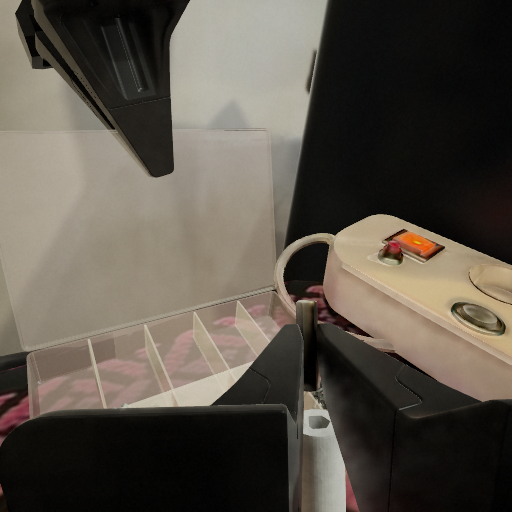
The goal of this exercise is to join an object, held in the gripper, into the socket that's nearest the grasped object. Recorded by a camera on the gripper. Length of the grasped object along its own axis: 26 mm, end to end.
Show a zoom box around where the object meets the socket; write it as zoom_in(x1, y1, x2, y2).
zoom_in(210, 290, 400, 480)
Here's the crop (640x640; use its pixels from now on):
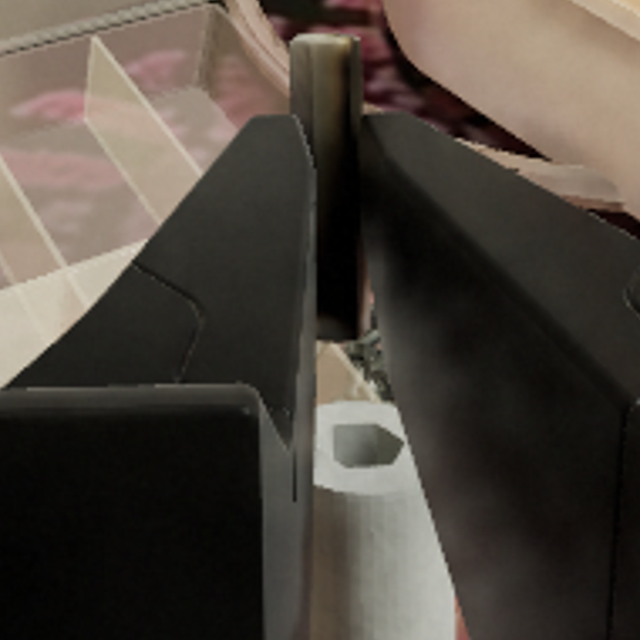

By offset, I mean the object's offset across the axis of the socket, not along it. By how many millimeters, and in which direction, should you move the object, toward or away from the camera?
1.7 mm away from the camera

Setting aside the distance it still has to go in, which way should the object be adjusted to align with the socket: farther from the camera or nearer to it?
Farther

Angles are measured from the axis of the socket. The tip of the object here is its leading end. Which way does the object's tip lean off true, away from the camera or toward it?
Toward

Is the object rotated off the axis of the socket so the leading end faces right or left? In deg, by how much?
0 deg

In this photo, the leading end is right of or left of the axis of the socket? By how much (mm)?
Left, 2.0 mm

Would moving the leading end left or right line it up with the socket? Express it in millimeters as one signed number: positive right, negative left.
2.0

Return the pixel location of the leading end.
(334, 332)

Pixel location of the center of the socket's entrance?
(361, 444)

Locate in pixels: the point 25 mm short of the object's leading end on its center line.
(324, 48)

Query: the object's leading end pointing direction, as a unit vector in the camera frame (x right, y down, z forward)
[0.04, 1.00, 0.00]

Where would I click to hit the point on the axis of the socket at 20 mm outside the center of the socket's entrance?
(354, 228)

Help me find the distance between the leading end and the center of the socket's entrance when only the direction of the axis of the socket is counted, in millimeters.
11.2 mm

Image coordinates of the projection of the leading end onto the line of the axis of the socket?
(357, 324)

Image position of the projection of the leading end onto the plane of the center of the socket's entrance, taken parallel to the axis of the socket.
(338, 453)

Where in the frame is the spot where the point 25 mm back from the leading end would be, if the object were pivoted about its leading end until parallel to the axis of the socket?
(325, 52)
